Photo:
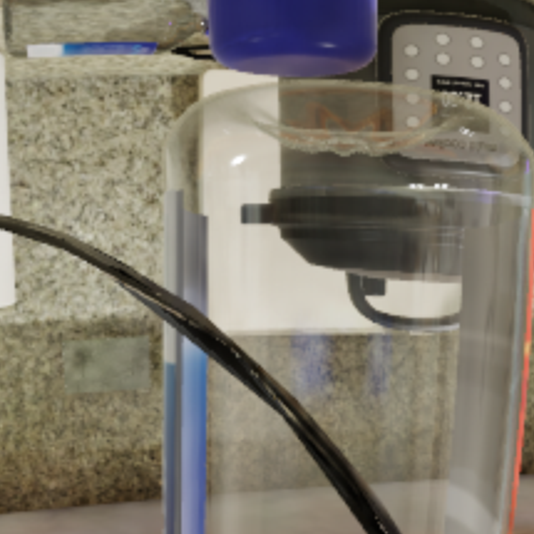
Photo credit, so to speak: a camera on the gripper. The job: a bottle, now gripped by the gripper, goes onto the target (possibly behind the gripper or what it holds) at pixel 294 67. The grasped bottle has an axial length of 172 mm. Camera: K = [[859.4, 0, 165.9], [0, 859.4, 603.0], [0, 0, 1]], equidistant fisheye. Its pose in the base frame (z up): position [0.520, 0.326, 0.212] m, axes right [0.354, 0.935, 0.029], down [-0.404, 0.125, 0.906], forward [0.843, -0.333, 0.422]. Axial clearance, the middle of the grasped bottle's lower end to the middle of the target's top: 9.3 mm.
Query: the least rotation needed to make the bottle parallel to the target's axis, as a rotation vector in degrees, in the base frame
[0, 5, 0]

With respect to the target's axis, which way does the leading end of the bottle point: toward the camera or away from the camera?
away

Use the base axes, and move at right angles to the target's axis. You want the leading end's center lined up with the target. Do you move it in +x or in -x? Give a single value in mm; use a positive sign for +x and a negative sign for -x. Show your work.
Move right ≈ -9.0 mm, along [0.19, 0.98, 0.00]
Move away from the camera ≈ 7.5 mm, along [0.98, -0.19, 0.00]
x: -9.0 × 0.19 + 7.5 × 0.98 = 5.6 mm
Final answer: 5.6

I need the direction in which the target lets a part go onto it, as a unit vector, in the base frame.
[0.00, 0.00, -1.00]

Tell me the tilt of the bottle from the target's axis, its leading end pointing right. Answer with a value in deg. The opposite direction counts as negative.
1

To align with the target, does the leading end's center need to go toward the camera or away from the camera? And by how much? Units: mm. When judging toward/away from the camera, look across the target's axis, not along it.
Hard to tell from this view: probably between 4.0 mm away and 15.0 mm away. I'd look again from closer, or from another side.
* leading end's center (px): [345, 110]
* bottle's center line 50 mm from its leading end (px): [340, 385]
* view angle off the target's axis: 79°
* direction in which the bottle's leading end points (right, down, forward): [0.00, -0.94, -0.35]
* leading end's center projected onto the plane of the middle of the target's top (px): [344, 60]
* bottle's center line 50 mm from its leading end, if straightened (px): [344, 383]
